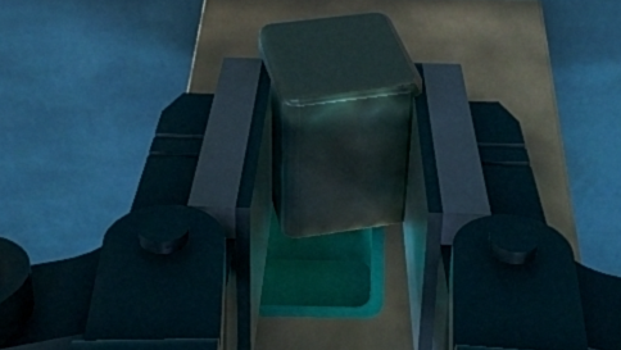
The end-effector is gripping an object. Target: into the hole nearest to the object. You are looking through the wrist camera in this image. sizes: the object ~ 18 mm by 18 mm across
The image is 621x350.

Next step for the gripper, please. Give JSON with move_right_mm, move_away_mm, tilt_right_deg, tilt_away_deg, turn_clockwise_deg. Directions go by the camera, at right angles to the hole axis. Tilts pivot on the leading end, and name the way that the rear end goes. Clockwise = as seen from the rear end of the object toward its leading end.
{"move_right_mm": -4.3, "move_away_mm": 0.0, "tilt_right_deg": -2, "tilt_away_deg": -7, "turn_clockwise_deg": 15}
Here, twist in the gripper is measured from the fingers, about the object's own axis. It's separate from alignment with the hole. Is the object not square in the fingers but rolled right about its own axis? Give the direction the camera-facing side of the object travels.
Yes
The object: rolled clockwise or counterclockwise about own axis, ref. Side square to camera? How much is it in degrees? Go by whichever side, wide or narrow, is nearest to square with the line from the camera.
Counterclockwise, 15°
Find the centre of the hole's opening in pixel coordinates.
(305, 251)
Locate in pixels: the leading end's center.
(334, 189)
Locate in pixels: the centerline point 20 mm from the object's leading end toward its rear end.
(338, 70)
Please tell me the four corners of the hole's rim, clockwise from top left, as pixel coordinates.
(245, 200), (372, 203), (370, 307), (232, 304)
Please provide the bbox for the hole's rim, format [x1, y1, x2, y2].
[232, 200, 372, 307]
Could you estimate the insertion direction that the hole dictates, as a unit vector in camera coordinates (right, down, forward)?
[0.00, 0.76, 0.65]
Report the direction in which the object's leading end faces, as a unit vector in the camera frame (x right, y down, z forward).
[-0.03, 0.84, 0.54]
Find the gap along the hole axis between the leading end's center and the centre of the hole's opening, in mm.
13.0 mm
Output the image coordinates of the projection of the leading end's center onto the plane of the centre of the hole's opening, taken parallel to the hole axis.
(334, 251)
